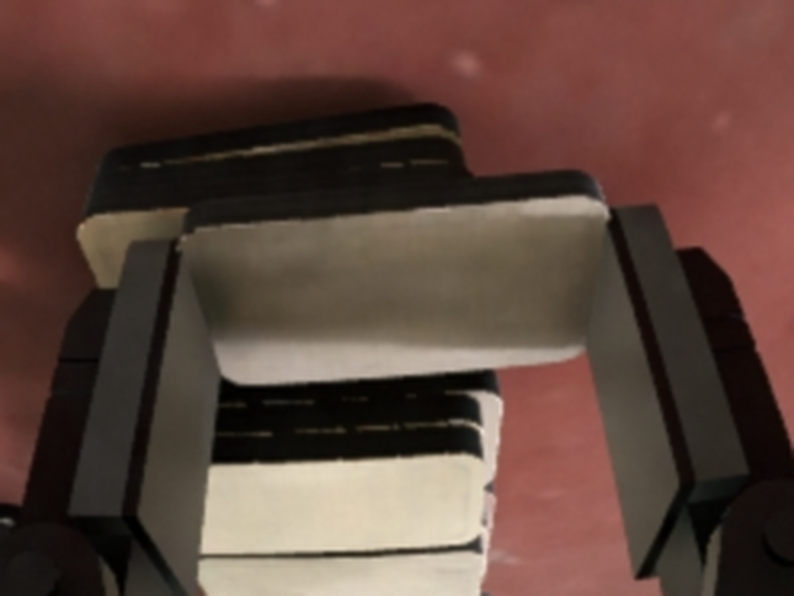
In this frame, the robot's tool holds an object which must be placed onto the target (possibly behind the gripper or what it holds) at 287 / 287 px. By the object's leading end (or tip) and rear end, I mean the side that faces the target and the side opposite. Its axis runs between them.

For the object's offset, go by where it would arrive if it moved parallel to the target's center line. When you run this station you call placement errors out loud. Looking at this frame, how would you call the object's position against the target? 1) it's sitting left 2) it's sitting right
2
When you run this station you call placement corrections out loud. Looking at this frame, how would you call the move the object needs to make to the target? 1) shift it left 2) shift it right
1
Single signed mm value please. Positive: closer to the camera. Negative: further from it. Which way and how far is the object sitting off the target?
3
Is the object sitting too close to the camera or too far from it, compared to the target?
Too close
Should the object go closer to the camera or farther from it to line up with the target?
Farther
